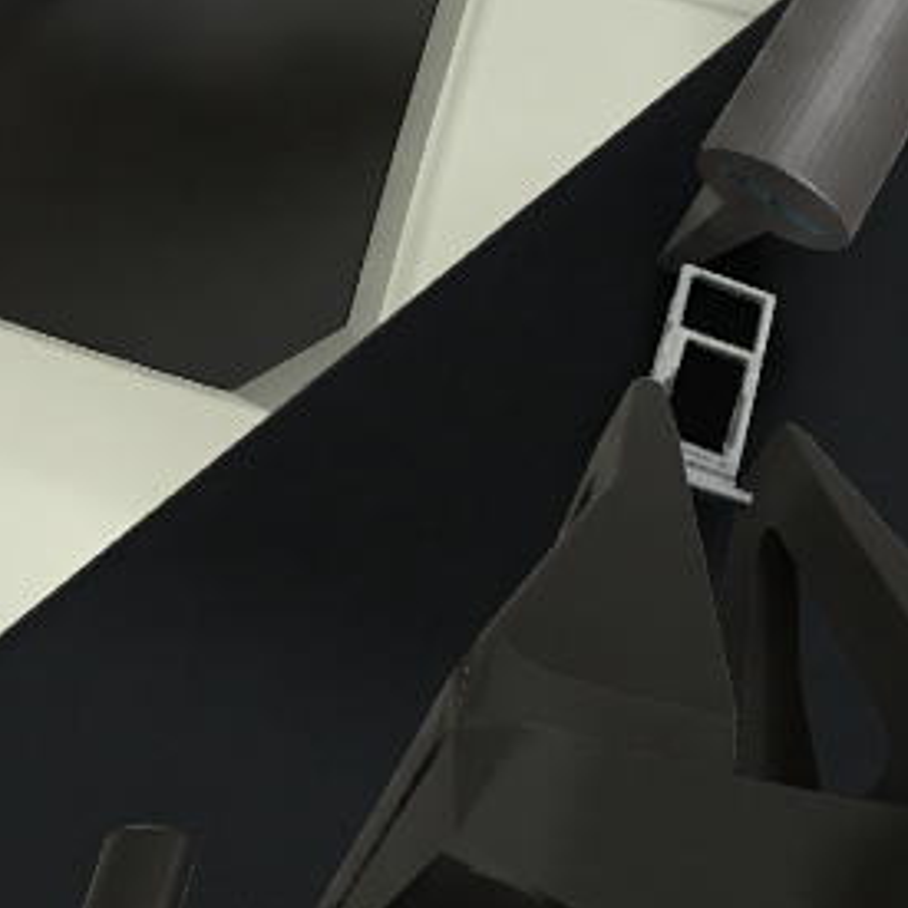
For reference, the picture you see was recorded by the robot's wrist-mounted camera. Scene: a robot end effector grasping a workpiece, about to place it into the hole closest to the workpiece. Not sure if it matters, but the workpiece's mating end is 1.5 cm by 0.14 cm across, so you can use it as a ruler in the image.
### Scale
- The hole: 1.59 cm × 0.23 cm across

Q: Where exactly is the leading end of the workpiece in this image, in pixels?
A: (729, 280)
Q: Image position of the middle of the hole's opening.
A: (771, 201)
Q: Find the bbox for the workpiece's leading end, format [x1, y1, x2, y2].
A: [682, 261, 776, 298]
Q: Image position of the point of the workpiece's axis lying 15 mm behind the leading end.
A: (708, 371)
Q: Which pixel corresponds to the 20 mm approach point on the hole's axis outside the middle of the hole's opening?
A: (704, 313)
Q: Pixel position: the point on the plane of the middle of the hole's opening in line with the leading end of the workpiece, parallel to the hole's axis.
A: (775, 202)
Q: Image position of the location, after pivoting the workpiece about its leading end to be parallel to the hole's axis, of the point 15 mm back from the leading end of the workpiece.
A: (677, 367)
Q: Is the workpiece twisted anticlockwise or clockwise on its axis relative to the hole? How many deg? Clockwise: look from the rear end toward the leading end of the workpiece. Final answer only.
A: 0°
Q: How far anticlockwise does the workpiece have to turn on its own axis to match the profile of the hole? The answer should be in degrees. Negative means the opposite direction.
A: 0
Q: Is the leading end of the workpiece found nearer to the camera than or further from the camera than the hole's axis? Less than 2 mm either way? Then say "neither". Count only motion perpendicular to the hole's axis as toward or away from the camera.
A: neither
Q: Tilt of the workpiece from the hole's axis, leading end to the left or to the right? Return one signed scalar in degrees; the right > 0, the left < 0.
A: -15
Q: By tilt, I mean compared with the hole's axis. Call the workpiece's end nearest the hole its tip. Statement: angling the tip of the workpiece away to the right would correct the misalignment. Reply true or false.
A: true
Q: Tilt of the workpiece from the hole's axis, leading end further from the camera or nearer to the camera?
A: Further
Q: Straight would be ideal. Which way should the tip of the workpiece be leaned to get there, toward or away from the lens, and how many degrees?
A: Toward the lens, 14°
